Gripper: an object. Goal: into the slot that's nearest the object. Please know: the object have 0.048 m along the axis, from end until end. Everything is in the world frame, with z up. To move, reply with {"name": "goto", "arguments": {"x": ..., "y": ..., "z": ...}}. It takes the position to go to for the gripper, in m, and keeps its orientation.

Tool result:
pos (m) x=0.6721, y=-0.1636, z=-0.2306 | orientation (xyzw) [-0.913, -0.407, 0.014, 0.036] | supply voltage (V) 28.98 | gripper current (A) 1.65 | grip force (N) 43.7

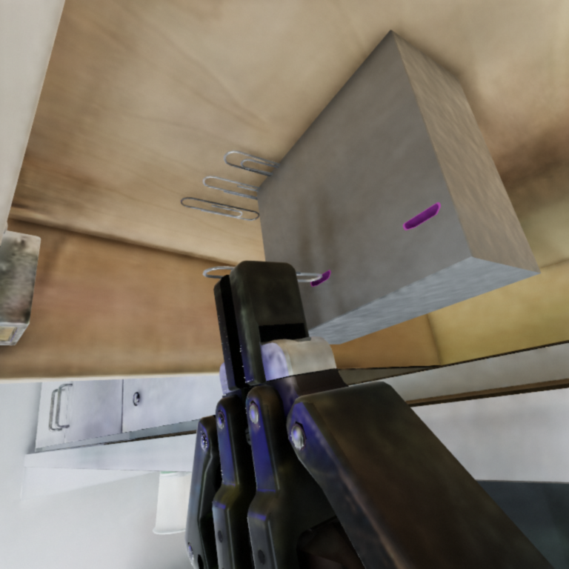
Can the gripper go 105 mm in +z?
{"name": "goto", "arguments": {"x": 0.6721, "y": -0.1636, "z": -0.1256}}
